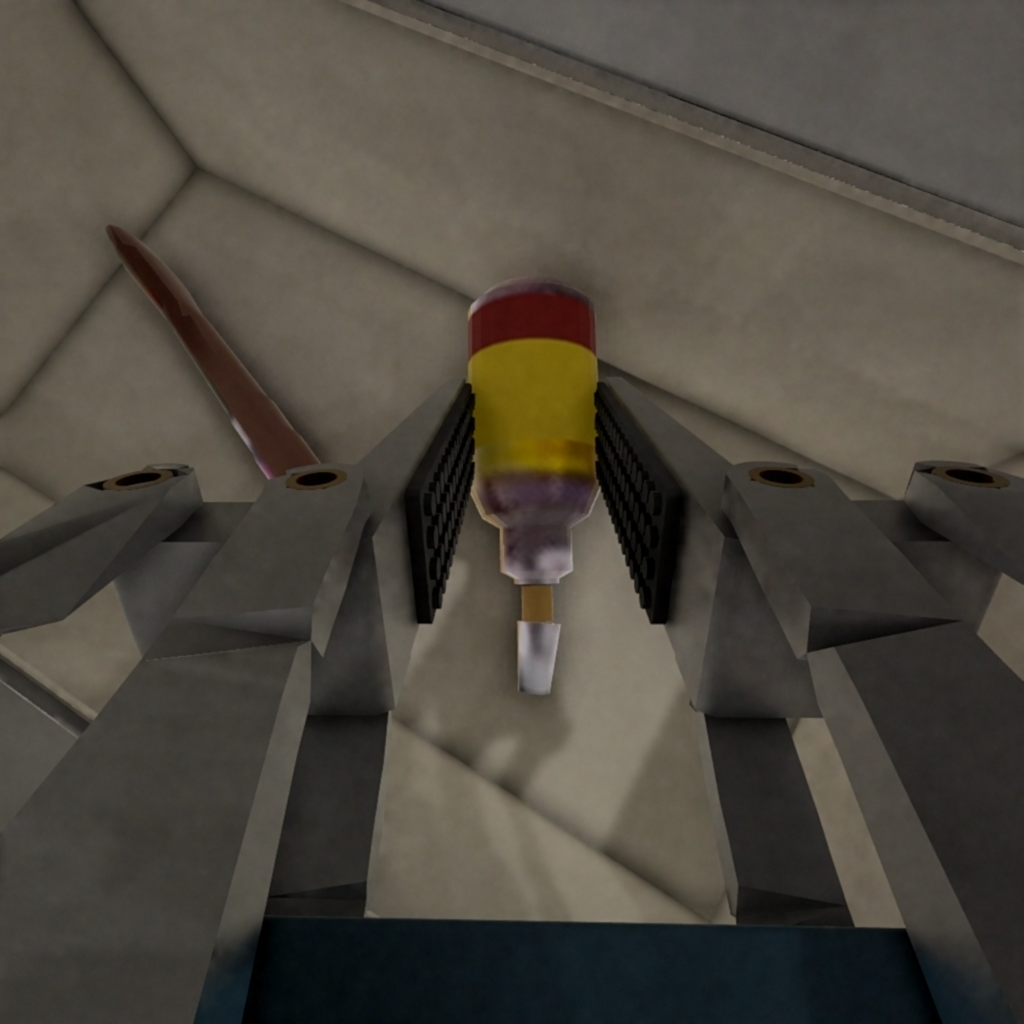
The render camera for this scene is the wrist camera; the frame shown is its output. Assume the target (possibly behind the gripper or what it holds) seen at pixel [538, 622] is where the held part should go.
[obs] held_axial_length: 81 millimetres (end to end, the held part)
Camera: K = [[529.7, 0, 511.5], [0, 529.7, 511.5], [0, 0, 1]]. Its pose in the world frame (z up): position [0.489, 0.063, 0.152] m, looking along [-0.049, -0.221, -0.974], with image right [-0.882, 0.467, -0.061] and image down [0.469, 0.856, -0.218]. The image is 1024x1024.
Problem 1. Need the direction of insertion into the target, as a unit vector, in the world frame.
[0.54, 0.84, -0.03]
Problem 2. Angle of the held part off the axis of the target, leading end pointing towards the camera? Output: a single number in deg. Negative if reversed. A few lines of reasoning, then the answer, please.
Leading end at [537, 620]
50 mm back along its center line: [533, 418]
If it were straight, that would be at [552, 423]
The difference has a component of 4.5 px nearer to the camera
At about 1.38 px/mm, that's 4.5 / 1.38 = 3.3 mm
Its tail end leans asin(3.3 / 50) = 4° that way, so its leading end points further from the camera
=> -4
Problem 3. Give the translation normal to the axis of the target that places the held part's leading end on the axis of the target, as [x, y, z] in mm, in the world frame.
[-0.3, 0.1, -3.4]
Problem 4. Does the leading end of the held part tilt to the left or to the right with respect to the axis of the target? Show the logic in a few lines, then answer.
Leading end at [537, 620]
50 mm back along its center line: [533, 418]
If it were straight, that would be at [552, 423]
The difference has a component of 19.4 px to the left
At about 3.92 px/mm, that's 19.4 / 3.92 = 4.9 mm
Its tail end leans asin(4.9 / 50) = 6° that way, so its leading end points to the right
=> Right
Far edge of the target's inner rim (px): [538, 622]
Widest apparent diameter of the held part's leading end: 31 px
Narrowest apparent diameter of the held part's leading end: 3 px
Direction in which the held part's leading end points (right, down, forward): [0.02, 0.99, -0.12]
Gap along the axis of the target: 0.6 mm
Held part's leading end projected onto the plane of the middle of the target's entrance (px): [537, 622]
